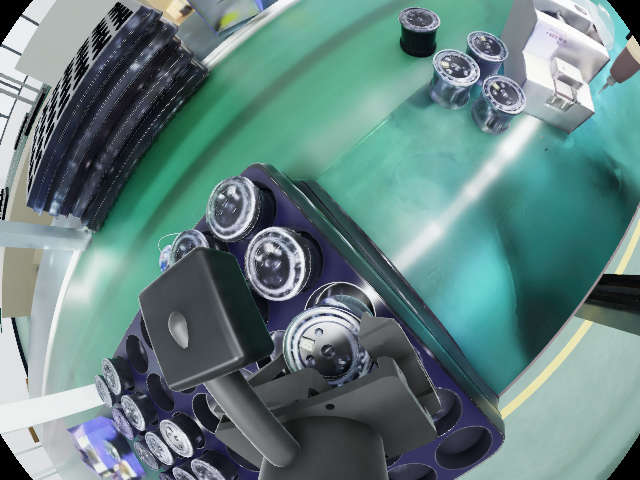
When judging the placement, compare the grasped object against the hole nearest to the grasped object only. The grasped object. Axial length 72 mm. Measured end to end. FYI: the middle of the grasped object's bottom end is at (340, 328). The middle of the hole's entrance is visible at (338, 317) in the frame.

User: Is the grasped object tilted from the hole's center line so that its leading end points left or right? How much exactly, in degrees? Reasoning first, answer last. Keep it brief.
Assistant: Leading end at (340, 328)
50 mm back along its center line: (332, 343)
If it were straight, that would be at (330, 343)
The difference has a component of 2.0 px right
At about 1.19 px/mm, that's 2.0 / 1.19 = 1.7 mm
Its tail end leans asin(1.7 / 50) = 2° that way, so its leading end points left
Final answer: left, 2 degrees
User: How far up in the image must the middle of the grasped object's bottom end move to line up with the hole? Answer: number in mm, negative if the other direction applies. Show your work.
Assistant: Leading end at (340, 328), hole at (338, 317)
Gap along the axis ≈ 7.2 mm
Pushed straight in, it lands at (342, 326)
Its miss has a component of 9.3 px down in the image
Scale that way ≈ 0.92 px/mm
Offset = 9.3 / 0.92 = 10.1 mm
Final answer: 10.1
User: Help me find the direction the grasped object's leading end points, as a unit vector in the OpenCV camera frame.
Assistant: [0.22, 0.09, 0.97]
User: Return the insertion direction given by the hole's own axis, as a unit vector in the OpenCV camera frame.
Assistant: [0.25, 0.08, 0.96]
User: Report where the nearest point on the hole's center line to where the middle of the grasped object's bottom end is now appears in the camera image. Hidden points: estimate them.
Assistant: (337, 319)
